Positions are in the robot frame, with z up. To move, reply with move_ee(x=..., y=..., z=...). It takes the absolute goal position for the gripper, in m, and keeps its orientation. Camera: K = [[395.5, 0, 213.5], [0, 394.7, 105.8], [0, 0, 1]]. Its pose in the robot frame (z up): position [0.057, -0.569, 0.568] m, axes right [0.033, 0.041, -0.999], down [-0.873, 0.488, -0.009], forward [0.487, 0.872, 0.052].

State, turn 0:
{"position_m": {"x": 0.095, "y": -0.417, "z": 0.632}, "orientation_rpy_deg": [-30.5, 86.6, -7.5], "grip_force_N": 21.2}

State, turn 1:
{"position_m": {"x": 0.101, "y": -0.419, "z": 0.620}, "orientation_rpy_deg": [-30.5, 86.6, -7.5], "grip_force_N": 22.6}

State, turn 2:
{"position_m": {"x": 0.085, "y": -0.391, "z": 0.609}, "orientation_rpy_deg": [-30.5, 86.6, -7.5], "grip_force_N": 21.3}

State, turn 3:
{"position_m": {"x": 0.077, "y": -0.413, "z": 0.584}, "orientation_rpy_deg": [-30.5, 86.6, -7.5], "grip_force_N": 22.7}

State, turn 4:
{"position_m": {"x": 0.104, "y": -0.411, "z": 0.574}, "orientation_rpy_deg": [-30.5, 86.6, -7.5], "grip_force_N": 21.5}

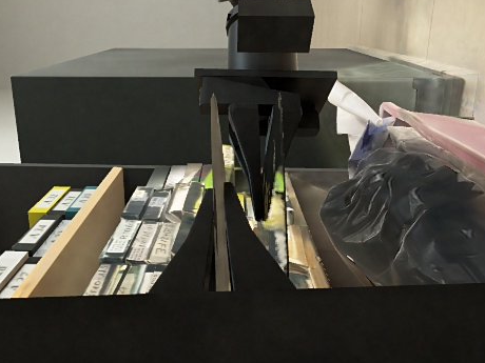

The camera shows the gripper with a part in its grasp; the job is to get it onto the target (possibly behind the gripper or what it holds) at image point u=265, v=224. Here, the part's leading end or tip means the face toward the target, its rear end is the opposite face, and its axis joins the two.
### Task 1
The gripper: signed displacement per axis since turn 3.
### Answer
{"x": 0.027, "y": 0.002, "z": -0.010}
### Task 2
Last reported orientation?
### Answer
[-30.5, 86.6, -7.5]
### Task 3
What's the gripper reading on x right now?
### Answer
0.104
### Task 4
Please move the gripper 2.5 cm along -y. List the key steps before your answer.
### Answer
Now at {"x": 0.104, "y": -0.411, "z": 0.574}
Move by {"x": 0.000, "y": -0.025, "z": 0.000}
x: 0.104 + 0.000 = 0.104
y: -0.411 - 0.025 = -0.436
z: 0.574 + 0.000 = 0.574
Answer: move_ee(x=0.104, y=-0.436, z=0.574)
